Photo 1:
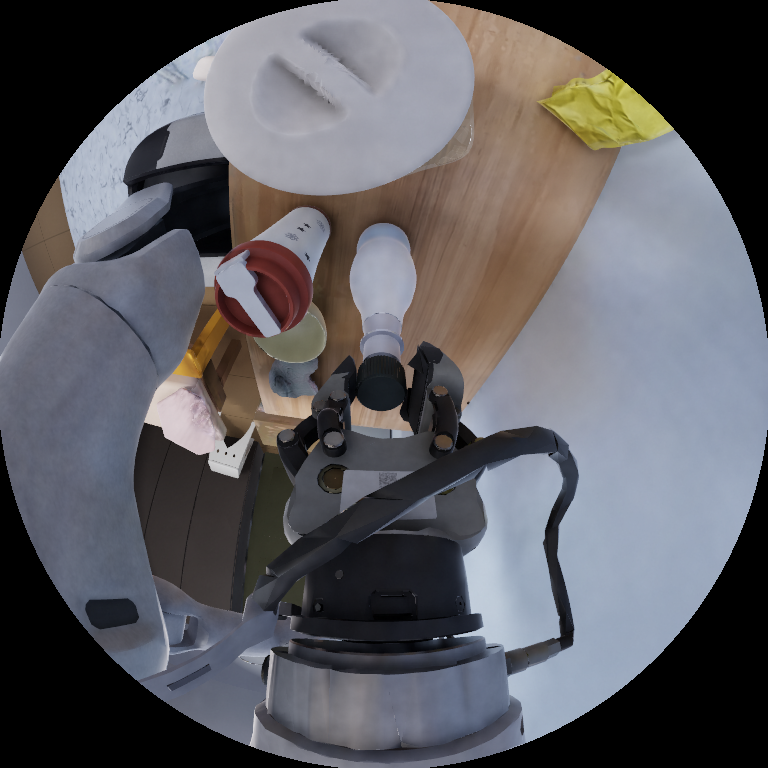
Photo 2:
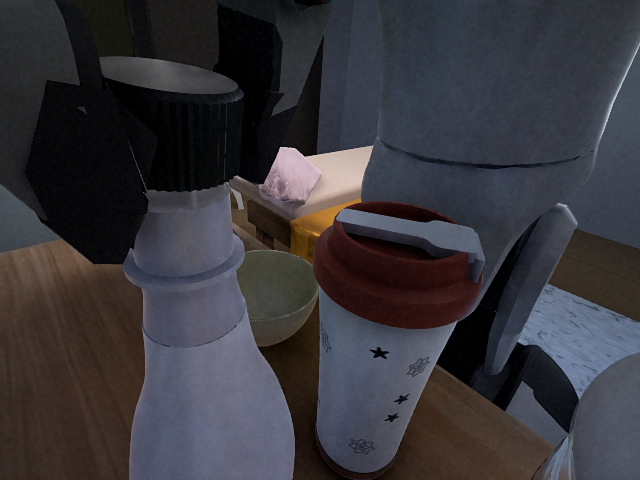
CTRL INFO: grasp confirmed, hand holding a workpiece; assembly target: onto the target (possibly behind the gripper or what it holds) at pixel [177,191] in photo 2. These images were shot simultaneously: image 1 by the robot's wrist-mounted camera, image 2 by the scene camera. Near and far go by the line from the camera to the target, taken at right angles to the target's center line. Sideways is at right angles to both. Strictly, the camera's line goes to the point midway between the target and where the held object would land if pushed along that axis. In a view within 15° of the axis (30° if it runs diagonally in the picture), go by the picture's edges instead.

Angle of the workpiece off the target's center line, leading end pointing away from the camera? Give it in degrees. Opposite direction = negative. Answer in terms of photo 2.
8.8
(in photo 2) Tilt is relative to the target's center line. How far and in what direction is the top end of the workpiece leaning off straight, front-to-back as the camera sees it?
8.8° toward the camera
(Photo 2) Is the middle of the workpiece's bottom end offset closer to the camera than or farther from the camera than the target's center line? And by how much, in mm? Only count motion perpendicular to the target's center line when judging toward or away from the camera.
0.2 mm closer
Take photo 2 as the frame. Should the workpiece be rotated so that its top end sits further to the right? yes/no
no
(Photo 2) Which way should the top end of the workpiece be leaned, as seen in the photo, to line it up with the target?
Left
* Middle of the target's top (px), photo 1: (381, 365)
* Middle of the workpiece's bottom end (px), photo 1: (381, 374)
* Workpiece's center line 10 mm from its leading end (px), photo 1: (381, 384)
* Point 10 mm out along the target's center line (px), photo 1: (381, 377)
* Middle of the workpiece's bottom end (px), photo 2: (173, 161)
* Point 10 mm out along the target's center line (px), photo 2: (171, 152)
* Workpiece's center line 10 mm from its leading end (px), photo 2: (171, 119)
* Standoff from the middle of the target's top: 8.0 mm
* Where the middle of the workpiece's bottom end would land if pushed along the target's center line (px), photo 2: (178, 191)
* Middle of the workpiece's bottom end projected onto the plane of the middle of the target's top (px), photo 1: (381, 365)
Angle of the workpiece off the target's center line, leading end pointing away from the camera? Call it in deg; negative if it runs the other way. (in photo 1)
10.0
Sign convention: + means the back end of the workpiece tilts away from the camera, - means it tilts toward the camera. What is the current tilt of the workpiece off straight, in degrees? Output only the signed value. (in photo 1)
-10.0
